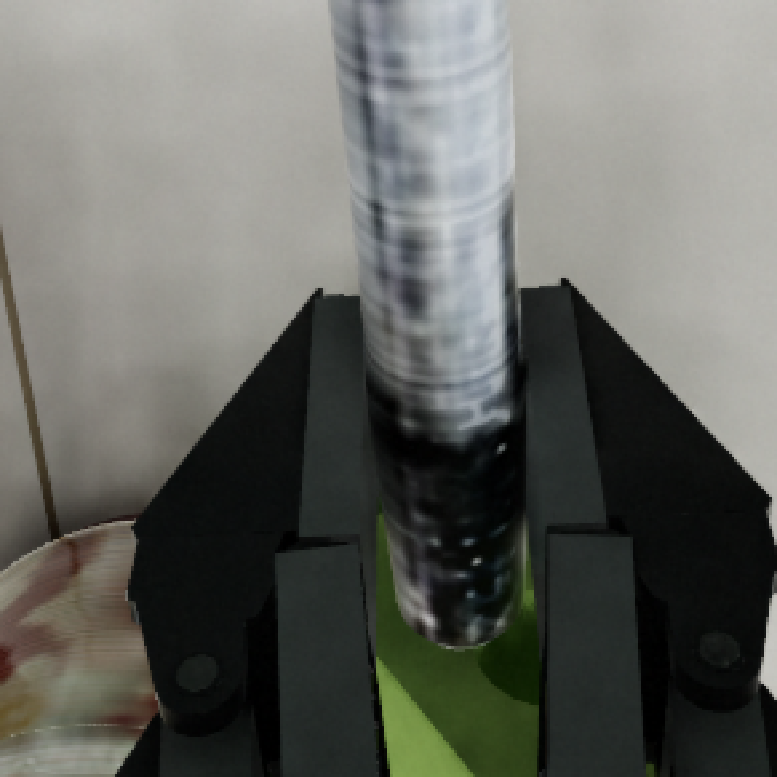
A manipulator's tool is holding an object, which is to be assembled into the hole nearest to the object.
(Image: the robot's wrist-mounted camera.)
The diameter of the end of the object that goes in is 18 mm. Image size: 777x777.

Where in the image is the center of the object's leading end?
(462, 607)

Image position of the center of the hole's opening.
(541, 646)

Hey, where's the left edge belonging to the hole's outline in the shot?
(472, 631)

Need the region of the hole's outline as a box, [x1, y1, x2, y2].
[472, 591, 609, 706]

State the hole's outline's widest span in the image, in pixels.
140 px

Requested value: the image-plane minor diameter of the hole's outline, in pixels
112 px

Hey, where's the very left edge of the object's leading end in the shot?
(405, 600)

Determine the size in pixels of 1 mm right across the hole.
7.4

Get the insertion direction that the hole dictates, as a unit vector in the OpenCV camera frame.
[-0.10, 0.84, 0.53]

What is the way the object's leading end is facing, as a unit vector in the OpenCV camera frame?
[0.05, 0.84, 0.55]

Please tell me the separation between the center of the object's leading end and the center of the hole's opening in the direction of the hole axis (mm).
9 mm

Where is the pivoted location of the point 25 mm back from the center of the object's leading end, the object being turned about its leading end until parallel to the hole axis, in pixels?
(483, 469)

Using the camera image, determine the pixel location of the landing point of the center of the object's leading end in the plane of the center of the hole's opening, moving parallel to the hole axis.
(454, 653)

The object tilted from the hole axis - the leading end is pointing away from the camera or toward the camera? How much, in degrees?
away, 2°

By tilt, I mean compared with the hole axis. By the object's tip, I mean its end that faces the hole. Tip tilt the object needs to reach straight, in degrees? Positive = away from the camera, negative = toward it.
-2°

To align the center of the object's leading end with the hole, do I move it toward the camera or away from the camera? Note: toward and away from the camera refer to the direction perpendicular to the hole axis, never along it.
away
